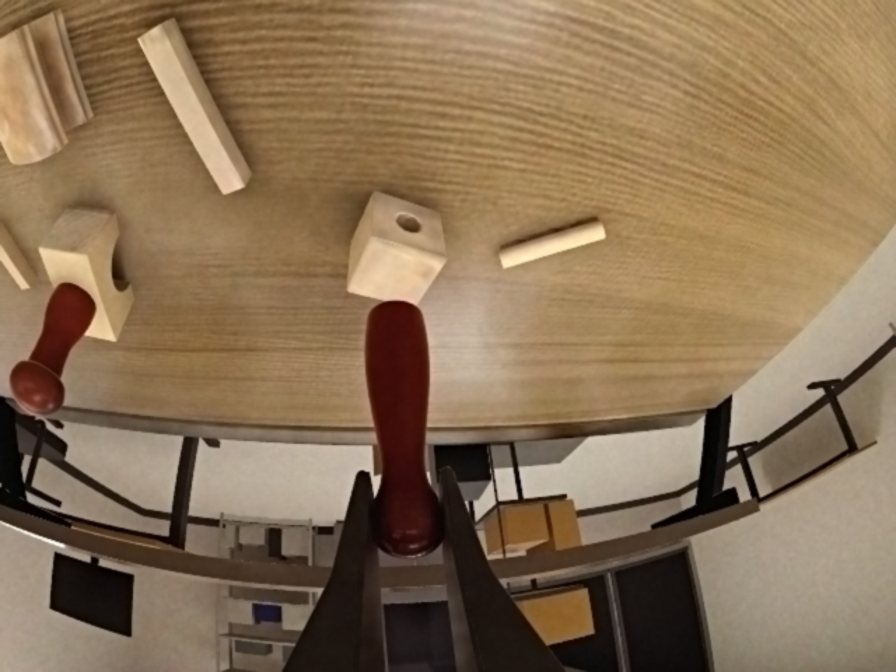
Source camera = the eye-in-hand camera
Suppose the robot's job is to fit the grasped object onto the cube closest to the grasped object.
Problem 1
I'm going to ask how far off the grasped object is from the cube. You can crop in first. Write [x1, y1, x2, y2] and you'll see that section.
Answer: [150, 40, 660, 550]
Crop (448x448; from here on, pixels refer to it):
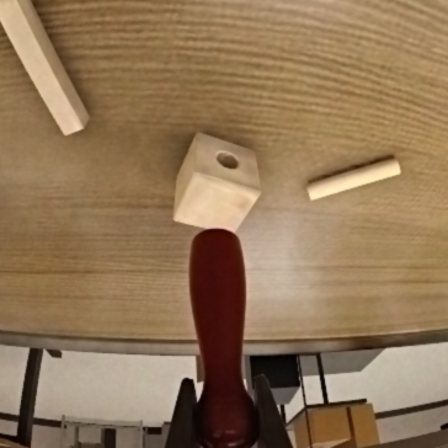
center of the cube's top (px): (215, 207)
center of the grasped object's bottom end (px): (215, 243)
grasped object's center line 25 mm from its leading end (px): (218, 304)
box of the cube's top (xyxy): [172, 173, 262, 236]
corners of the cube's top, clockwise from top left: (194, 173), (262, 193), (233, 236), (172, 221)
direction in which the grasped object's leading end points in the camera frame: [-0.10, -0.79, 0.60]
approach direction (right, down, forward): [-0.09, -0.80, 0.59]
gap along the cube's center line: 25.7 mm
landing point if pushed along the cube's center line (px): (215, 194)
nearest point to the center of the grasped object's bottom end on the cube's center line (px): (216, 256)

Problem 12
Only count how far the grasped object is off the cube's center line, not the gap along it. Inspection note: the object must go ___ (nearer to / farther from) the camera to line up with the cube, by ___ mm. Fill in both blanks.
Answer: Farther from, 7.6 mm

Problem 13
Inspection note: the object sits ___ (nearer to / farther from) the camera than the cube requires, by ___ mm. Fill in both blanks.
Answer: Nearer to, 7.6 mm

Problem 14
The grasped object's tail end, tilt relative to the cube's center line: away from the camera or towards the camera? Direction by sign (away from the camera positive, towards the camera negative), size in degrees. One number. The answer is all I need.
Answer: -0.8

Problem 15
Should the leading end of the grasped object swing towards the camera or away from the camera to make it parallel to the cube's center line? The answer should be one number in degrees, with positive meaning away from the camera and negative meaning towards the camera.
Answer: -0.8
